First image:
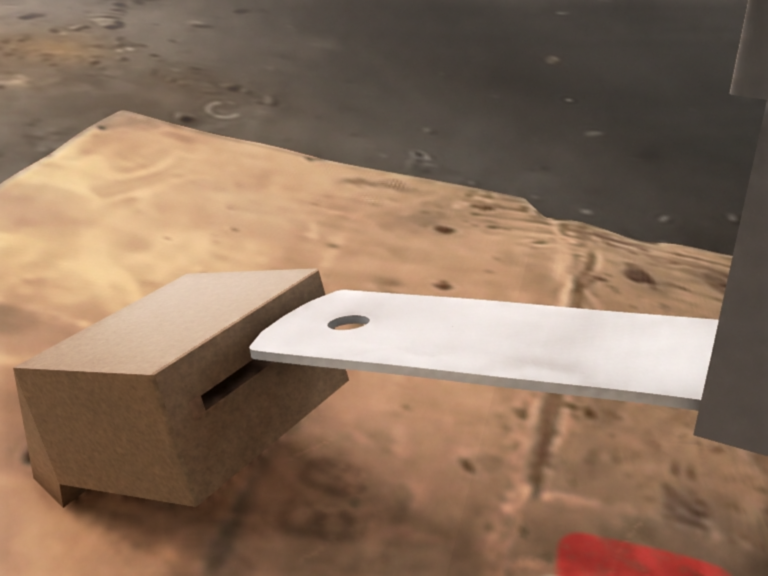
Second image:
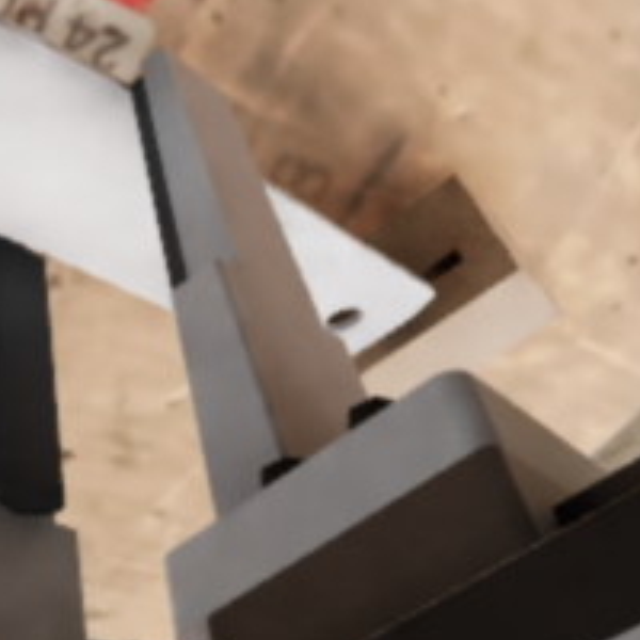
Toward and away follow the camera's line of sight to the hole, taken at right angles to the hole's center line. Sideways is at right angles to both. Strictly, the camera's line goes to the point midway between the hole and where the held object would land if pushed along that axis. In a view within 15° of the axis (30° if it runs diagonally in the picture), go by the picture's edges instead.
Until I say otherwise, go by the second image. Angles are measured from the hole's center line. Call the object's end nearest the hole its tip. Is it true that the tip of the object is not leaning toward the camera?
No
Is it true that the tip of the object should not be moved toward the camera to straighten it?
Yes
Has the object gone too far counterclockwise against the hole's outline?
No
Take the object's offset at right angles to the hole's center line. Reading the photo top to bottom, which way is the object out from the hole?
Toward the bottom
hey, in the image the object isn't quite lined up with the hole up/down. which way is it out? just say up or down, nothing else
down
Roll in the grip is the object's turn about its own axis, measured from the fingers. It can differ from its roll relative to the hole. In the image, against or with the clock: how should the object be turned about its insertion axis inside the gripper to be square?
against the clock
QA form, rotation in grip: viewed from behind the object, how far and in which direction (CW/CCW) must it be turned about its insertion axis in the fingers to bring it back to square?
2° CCW
